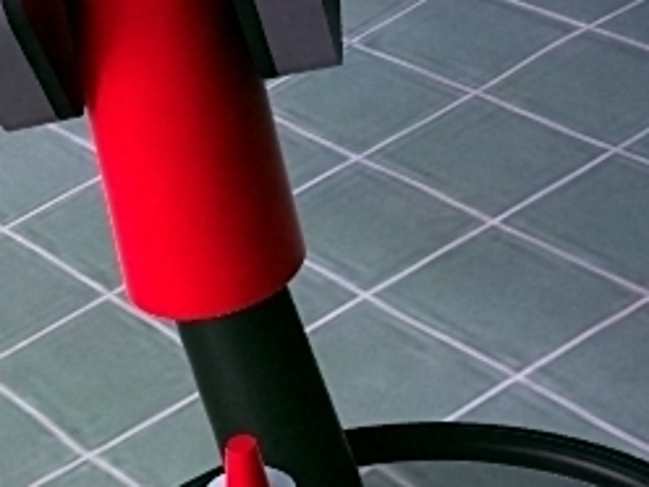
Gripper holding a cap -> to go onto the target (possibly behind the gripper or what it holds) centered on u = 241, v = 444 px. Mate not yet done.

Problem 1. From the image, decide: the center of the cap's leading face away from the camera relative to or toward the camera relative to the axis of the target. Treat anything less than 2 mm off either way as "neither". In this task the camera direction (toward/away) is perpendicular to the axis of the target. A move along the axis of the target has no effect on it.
neither

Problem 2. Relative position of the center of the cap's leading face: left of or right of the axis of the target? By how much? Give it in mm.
left, 0.1 mm

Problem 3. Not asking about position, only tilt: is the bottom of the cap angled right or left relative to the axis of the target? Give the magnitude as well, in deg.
right, 4.3°

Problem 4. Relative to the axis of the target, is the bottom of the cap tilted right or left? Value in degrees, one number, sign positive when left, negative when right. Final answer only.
-4.3
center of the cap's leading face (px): x=215, y=269
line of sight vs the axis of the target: 52.1°
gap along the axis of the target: 21.1 mm
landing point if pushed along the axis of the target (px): x=240, y=444
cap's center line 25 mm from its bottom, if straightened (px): x=180, y=22
